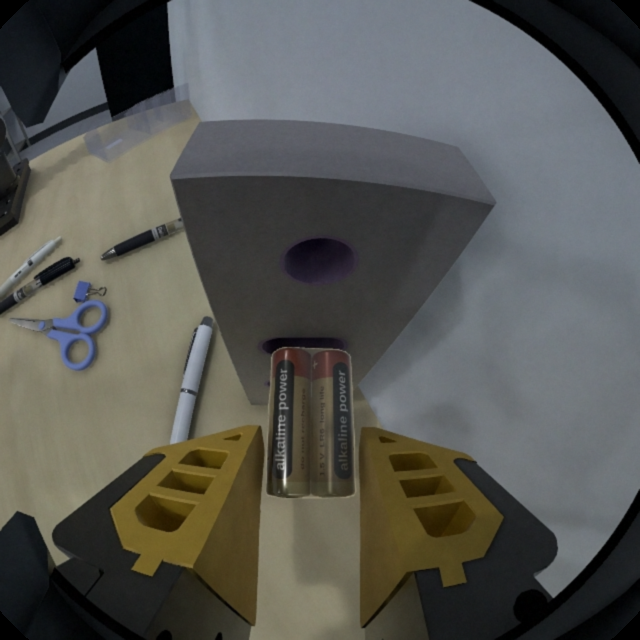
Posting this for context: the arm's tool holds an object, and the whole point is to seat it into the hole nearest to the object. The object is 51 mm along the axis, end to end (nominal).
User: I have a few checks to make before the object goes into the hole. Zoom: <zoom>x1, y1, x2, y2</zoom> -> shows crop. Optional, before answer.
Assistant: <zoom>170, 280, 460, 570</zoom>
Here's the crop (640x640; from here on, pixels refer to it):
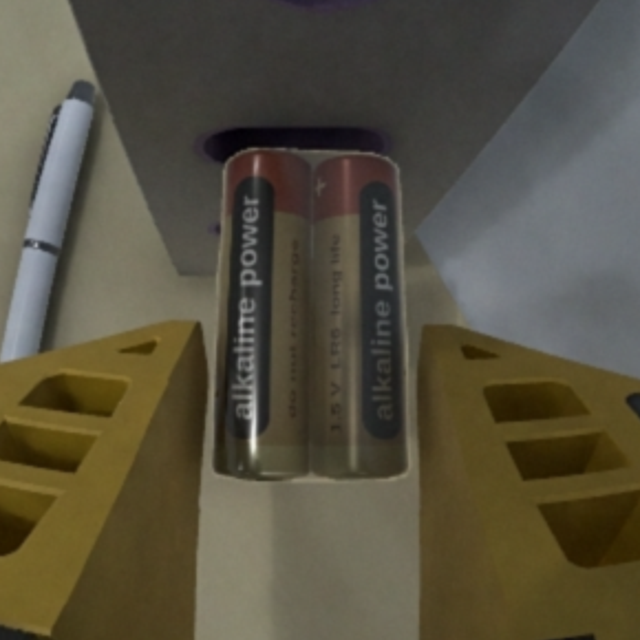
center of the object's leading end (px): (313, 160)
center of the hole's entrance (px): (294, 148)
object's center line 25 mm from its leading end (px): (312, 312)
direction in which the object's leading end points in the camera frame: [0.00, -0.87, 0.49]
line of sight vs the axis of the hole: 67°
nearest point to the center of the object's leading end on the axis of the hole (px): (295, 168)
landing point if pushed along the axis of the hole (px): (312, 139)
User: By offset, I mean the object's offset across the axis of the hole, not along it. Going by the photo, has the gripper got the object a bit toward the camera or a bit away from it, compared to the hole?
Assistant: A bit toward the camera, 3.5 mm.
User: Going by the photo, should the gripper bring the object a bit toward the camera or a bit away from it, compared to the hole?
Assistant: A bit away from the camera, 3.5 mm.
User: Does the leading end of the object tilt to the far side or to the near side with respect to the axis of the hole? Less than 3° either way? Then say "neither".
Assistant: neither
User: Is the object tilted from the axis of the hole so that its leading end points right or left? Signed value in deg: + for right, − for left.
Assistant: 3
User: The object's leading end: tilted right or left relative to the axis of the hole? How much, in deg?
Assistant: 3° right
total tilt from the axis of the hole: 3°
